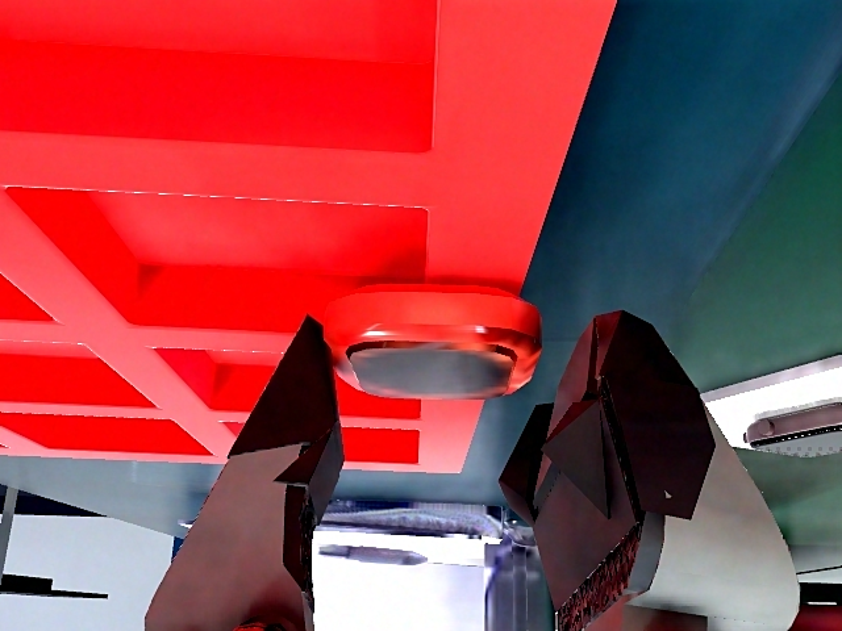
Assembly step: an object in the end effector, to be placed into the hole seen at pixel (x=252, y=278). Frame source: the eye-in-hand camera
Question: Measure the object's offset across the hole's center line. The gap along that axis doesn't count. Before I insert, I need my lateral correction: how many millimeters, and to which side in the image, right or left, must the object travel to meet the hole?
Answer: 28.3 mm, left
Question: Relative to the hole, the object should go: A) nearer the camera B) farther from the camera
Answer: A
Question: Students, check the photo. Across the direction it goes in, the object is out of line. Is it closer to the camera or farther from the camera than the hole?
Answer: Farther
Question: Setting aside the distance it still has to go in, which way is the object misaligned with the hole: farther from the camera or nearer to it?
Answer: Farther
